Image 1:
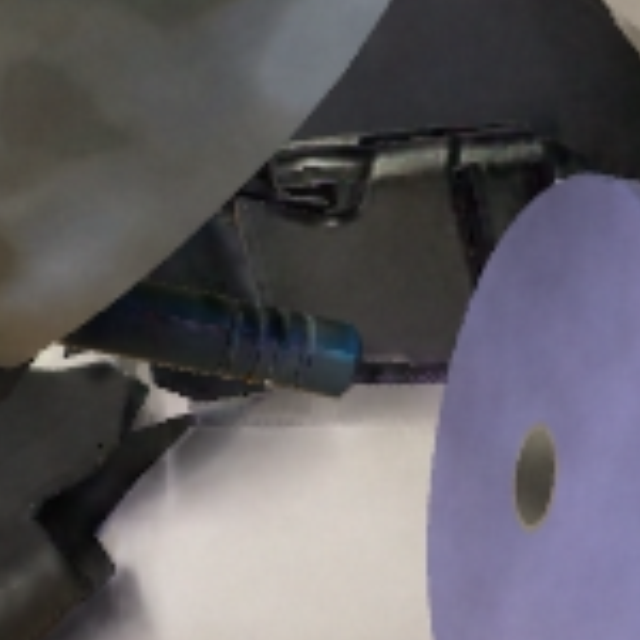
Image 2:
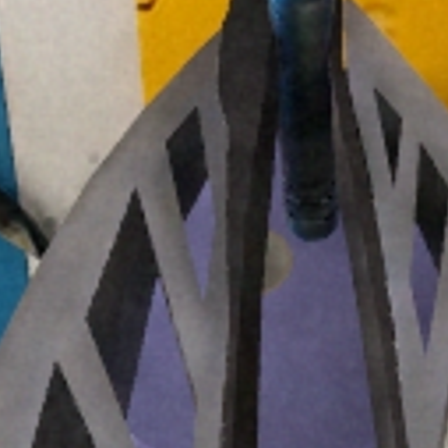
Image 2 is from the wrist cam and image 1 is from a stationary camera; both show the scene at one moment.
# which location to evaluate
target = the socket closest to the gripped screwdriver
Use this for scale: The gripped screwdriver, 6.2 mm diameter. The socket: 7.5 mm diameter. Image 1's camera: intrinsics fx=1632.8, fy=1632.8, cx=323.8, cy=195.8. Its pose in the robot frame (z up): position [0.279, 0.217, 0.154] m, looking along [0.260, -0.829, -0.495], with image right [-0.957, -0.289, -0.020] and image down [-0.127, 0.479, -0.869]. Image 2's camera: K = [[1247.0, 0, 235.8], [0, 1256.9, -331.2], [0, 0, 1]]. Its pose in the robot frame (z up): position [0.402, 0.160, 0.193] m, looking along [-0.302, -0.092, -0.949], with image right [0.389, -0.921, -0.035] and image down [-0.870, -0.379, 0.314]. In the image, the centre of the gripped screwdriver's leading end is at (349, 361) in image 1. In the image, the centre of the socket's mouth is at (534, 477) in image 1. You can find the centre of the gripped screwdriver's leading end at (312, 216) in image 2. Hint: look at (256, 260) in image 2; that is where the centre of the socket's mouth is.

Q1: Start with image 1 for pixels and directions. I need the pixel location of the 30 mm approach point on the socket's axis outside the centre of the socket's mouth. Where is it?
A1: (164, 429)
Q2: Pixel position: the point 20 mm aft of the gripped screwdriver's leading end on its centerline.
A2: (105, 312)
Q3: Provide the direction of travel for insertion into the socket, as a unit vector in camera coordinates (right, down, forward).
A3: [0.95, 0.16, 0.26]
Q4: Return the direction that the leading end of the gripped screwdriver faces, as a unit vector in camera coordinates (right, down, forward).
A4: [0.93, 0.22, 0.30]
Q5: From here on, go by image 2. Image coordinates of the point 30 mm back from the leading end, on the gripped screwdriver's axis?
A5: (304, 62)
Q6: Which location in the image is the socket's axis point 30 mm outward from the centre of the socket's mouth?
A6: (245, 107)
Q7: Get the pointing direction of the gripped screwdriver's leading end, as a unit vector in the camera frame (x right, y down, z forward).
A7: [0.07, 0.77, 0.63]
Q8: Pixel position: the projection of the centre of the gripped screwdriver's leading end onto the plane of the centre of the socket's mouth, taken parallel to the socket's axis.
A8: (314, 290)
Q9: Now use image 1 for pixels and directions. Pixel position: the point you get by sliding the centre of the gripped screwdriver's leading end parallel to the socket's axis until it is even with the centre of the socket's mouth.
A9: (527, 387)
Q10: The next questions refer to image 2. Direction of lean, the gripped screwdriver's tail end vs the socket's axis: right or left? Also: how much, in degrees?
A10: left, 1 degree
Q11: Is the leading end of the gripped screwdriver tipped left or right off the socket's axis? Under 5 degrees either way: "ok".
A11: ok
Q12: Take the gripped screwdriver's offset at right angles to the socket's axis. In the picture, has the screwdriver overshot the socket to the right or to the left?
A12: It has overshot to the right.
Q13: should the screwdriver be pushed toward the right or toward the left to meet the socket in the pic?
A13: toward the left
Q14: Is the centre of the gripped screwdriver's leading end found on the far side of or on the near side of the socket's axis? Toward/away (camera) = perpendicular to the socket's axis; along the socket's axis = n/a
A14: near side
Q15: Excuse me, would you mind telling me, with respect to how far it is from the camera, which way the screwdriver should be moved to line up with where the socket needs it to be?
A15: Farther from the camera
